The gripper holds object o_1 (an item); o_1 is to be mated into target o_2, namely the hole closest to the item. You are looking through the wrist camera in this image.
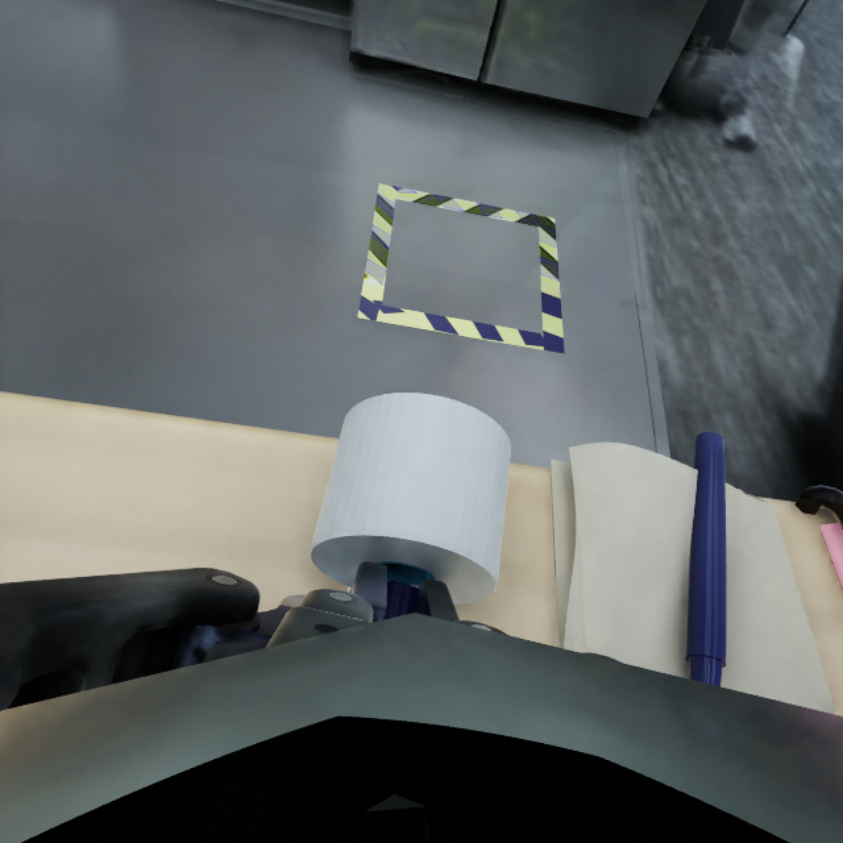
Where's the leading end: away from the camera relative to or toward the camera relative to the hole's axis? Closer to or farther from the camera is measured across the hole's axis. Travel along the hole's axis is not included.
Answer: Away
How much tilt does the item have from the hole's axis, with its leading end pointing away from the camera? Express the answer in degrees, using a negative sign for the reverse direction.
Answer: -2
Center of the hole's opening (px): [402, 573]
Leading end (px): [399, 589]
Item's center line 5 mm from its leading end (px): [395, 610]
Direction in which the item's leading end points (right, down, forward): [0.16, -0.85, 0.50]
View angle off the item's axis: 74 degrees
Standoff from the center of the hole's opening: 2.8 mm
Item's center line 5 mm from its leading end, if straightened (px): [395, 610]
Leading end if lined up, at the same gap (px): [400, 585]
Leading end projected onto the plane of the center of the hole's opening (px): [401, 577]
